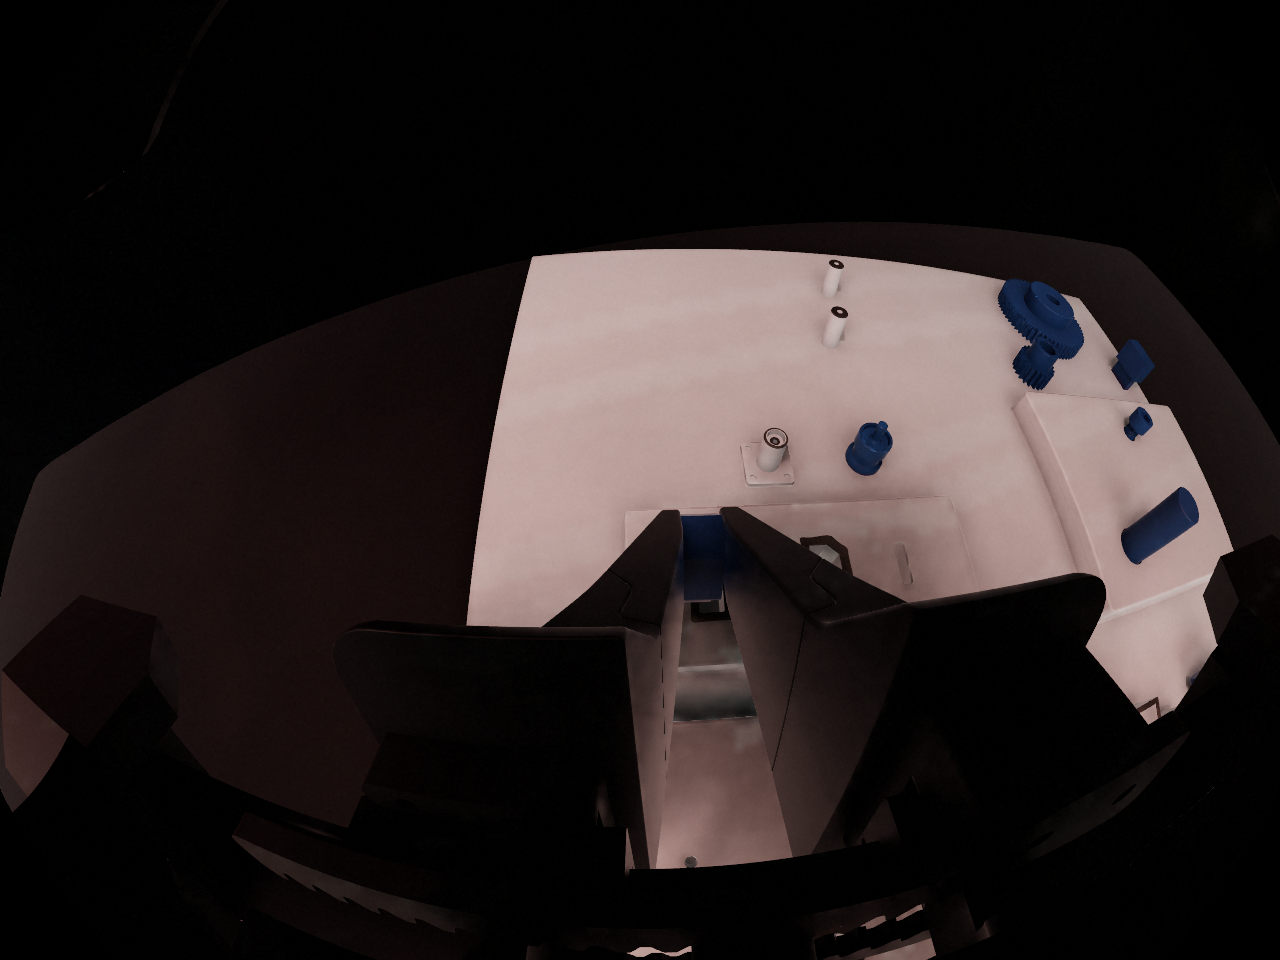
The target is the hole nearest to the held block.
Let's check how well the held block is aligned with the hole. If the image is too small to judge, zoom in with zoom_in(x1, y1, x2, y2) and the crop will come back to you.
zoom_in(610, 470, 810, 670)
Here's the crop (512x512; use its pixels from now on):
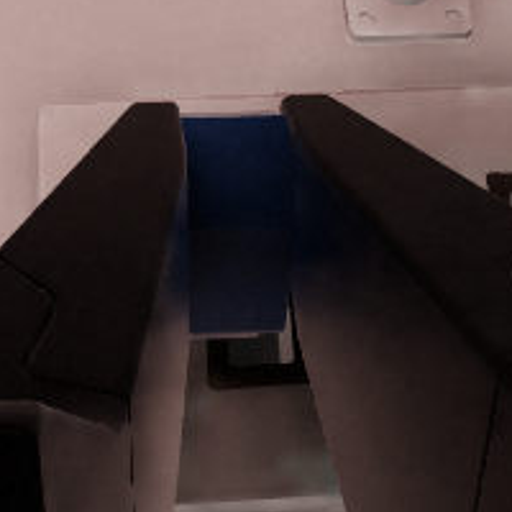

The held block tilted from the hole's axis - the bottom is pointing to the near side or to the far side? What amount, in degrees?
Far side, 7°

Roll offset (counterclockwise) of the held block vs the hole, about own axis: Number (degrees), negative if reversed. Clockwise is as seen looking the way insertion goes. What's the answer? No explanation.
-1

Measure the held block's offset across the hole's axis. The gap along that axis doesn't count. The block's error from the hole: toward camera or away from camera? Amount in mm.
Toward camera, 3.7 mm.

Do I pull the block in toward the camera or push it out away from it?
Push it out away from the camera, 3.7 mm.

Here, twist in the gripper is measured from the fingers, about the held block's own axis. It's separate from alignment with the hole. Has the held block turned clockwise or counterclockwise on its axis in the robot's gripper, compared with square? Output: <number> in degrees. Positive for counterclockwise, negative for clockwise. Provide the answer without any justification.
-1

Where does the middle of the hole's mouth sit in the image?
(255, 283)

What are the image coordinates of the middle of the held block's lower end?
(220, 249)

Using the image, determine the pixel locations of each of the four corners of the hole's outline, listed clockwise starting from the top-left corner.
(217, 207), (280, 204), (295, 363), (228, 366)

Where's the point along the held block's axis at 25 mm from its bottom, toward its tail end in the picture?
(237, 174)

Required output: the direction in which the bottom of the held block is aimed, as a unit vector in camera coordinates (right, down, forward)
[0.05, 0.42, 0.91]

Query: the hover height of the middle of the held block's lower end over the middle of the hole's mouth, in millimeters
16.9 mm

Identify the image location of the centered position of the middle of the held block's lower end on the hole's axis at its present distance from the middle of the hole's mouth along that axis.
(272, 228)

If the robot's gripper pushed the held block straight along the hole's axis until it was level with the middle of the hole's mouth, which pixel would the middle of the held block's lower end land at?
(208, 302)
